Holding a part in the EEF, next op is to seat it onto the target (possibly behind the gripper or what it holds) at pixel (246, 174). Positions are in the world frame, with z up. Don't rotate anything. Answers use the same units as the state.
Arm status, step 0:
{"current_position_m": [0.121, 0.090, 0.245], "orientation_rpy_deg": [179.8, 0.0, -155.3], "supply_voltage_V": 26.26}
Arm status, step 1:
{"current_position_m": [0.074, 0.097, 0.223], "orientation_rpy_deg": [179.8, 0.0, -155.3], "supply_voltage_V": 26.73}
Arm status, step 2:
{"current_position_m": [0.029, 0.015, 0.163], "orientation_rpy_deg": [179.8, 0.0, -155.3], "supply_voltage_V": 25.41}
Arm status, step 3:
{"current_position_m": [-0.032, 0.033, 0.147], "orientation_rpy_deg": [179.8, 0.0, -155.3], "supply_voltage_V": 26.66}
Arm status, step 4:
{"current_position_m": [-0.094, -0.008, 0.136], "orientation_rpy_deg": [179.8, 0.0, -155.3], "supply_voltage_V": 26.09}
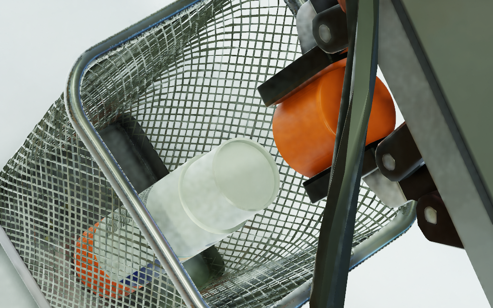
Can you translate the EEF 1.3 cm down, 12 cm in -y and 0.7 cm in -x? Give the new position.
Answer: [-0.101, -0.128, 0.123]
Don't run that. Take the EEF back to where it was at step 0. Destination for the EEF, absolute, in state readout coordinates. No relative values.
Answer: [0.121, 0.090, 0.245]
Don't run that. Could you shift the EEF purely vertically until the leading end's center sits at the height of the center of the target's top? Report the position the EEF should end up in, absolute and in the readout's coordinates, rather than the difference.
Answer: [-0.094, -0.008, 0.105]
